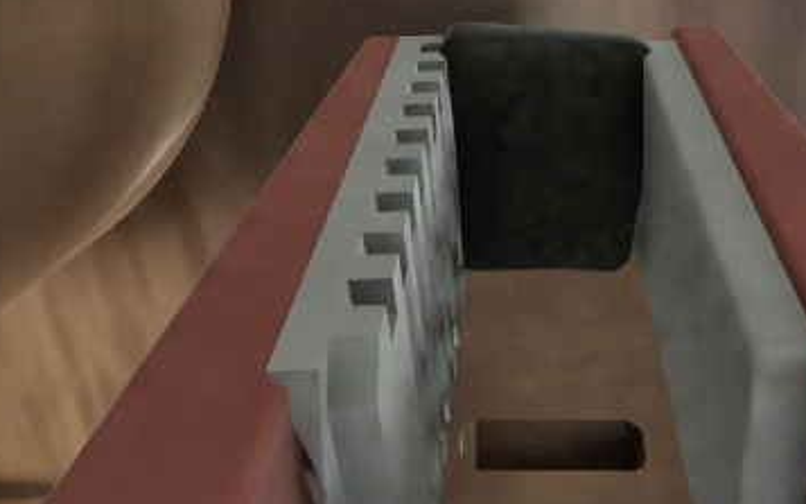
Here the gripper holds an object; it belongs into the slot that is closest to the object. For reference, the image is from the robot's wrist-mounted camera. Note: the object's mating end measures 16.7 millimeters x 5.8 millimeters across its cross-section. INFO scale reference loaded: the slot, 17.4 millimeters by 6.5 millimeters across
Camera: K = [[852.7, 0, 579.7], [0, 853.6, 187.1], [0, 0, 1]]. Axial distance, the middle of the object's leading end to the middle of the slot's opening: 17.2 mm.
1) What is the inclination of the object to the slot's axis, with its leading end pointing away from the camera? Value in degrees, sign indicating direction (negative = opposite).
-1
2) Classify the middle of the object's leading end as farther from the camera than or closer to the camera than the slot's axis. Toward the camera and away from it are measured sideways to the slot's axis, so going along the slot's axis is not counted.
farther
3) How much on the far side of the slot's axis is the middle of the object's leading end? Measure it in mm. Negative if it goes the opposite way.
4.2
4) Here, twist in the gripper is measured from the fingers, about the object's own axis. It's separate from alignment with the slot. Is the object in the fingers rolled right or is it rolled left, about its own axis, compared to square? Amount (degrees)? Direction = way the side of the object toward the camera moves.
left, 1°
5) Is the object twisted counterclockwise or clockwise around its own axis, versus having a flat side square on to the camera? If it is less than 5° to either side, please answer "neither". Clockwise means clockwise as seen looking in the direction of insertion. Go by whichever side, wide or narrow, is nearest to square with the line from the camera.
neither
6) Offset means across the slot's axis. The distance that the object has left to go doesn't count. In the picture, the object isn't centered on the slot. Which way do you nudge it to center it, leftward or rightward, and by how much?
Rightward, 1.8 mm
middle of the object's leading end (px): (540, 266)
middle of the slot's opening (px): (552, 444)
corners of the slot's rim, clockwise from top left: (462, 419), (640, 420), (648, 470), (457, 471)
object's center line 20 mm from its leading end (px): (552, 49)
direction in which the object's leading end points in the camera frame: [-0.07, 0.89, 0.46]
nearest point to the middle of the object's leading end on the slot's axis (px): (560, 295)
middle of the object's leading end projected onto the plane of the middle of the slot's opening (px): (535, 412)
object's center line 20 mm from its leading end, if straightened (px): (549, 51)
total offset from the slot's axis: 4.6 mm
